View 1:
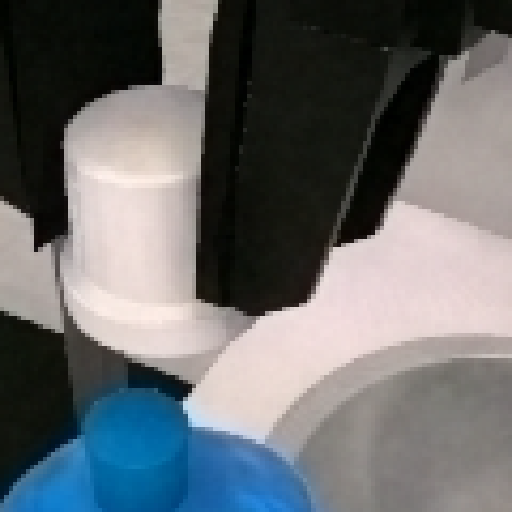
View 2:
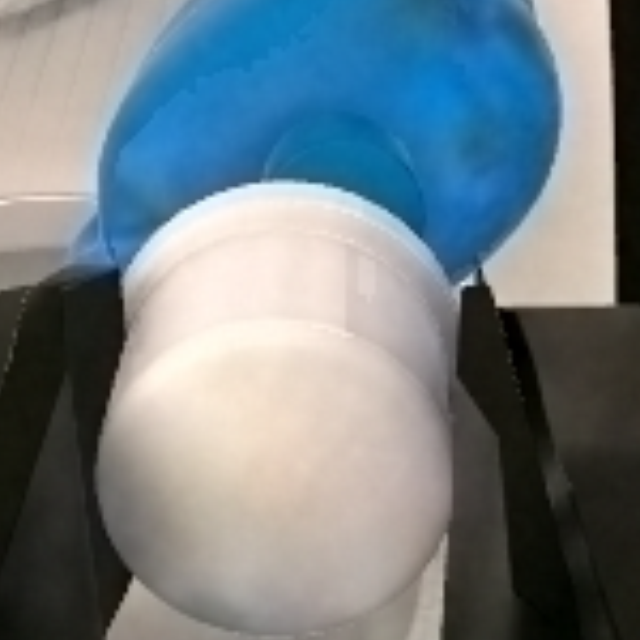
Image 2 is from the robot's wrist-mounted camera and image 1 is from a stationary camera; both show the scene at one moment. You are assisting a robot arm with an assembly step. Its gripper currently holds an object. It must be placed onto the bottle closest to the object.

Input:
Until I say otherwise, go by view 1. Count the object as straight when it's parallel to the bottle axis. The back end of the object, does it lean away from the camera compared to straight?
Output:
No
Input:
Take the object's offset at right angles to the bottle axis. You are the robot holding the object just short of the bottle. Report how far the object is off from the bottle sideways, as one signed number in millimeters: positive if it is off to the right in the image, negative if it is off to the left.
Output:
+5.1 mm
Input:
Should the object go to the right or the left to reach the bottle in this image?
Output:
The left
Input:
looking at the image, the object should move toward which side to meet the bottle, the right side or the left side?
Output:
the left side
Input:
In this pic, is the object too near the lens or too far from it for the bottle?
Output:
Too near
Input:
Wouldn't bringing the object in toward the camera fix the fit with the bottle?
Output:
No
